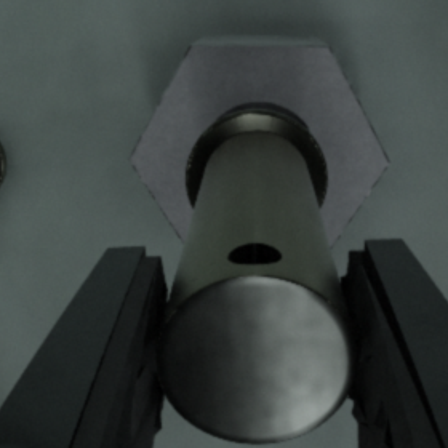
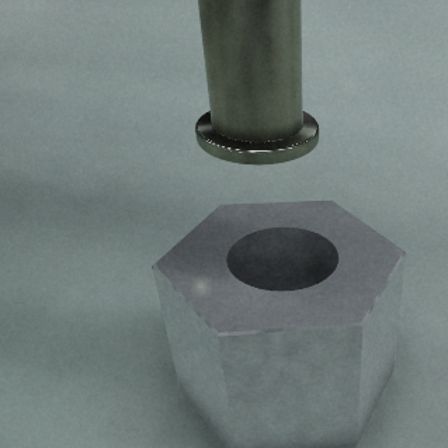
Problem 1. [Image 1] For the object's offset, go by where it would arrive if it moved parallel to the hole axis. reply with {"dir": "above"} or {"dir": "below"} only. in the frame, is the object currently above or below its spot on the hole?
{"dir": "above"}
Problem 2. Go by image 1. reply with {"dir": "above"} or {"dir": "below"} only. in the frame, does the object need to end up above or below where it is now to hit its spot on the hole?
{"dir": "below"}
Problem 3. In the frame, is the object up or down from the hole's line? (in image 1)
It's up from the line in the frame.
